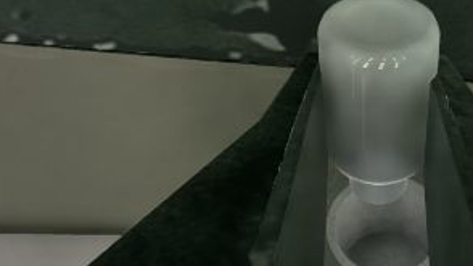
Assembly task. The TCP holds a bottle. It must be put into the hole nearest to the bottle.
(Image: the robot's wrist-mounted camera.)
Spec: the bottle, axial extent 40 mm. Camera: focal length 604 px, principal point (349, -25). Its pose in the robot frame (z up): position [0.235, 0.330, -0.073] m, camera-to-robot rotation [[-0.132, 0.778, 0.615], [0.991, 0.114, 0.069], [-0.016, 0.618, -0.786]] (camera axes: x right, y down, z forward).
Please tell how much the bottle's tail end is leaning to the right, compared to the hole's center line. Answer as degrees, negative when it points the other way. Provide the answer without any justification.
1
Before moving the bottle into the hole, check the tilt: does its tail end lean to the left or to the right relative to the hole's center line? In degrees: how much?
1 deg right
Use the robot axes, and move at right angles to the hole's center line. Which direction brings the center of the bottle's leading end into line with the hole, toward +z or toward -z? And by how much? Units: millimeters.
5.0 mm -z
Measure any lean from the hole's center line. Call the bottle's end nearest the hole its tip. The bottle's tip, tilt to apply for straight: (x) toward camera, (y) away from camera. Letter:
y
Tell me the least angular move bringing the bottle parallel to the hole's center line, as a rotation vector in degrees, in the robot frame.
[-1, 6, 1]
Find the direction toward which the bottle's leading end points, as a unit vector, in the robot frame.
[0.98, 0.15, 0.11]
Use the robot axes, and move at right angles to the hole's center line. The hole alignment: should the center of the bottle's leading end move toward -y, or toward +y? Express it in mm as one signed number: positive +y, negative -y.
1.7
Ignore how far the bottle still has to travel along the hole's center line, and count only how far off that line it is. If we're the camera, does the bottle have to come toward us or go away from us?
away from us
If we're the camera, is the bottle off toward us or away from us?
toward us
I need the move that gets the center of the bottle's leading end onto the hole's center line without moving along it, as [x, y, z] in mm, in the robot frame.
[-0.3, 1.7, -5.0]
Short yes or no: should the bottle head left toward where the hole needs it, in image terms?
No
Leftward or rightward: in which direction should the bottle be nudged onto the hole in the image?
Rightward
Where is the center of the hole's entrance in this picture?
(386, 225)
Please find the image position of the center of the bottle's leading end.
(378, 179)
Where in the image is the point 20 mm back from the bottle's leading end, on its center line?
(378, 107)
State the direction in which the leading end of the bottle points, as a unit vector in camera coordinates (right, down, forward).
[0.02, 0.85, 0.53]
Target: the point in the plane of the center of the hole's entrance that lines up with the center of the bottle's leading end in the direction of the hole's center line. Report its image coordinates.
(379, 245)
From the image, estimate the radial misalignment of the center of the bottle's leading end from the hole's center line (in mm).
5.3
